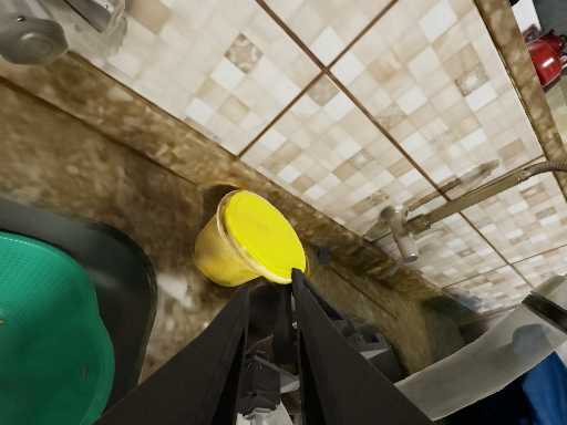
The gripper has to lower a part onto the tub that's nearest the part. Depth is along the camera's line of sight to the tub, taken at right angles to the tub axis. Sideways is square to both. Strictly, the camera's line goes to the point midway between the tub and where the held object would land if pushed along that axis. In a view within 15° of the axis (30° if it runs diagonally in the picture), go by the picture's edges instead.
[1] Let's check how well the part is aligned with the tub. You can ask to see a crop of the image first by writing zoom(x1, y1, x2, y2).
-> zoom(200, 190, 390, 380)
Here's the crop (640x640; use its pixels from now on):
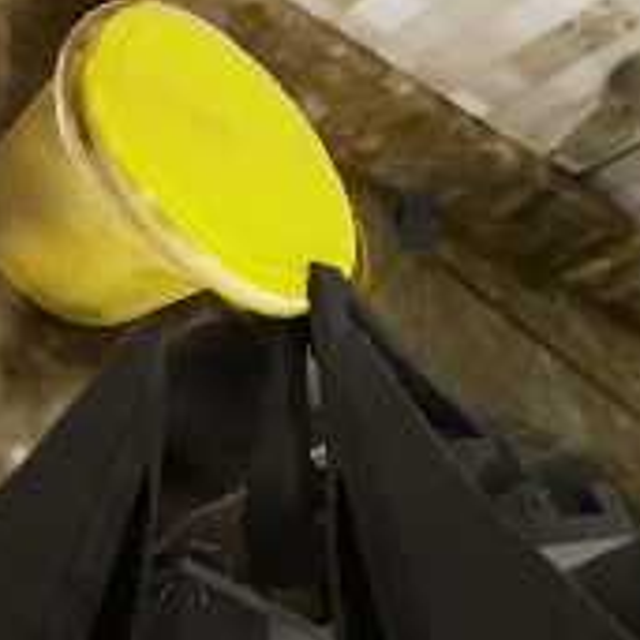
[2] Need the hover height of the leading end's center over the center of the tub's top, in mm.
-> 13.0
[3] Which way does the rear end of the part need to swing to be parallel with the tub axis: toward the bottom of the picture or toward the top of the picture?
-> Down
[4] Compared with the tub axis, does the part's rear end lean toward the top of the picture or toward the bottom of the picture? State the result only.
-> Up
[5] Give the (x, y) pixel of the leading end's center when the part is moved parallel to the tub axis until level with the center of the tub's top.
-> (194, 175)
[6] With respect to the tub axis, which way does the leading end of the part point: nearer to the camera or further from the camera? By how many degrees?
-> 10.0° nearer
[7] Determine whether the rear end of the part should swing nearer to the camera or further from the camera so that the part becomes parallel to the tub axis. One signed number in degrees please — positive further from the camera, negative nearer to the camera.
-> -10.0
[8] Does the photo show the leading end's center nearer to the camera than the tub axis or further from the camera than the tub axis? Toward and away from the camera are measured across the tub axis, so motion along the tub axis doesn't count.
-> Nearer
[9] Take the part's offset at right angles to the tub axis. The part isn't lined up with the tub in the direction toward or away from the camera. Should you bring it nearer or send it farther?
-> Farther
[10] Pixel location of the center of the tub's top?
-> (198, 132)
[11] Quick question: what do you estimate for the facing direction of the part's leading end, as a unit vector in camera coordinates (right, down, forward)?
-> [-0.71, 0.59, 0.39]
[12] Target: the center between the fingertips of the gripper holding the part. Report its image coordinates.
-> (306, 274)
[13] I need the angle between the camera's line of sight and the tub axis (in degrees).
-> 51.0
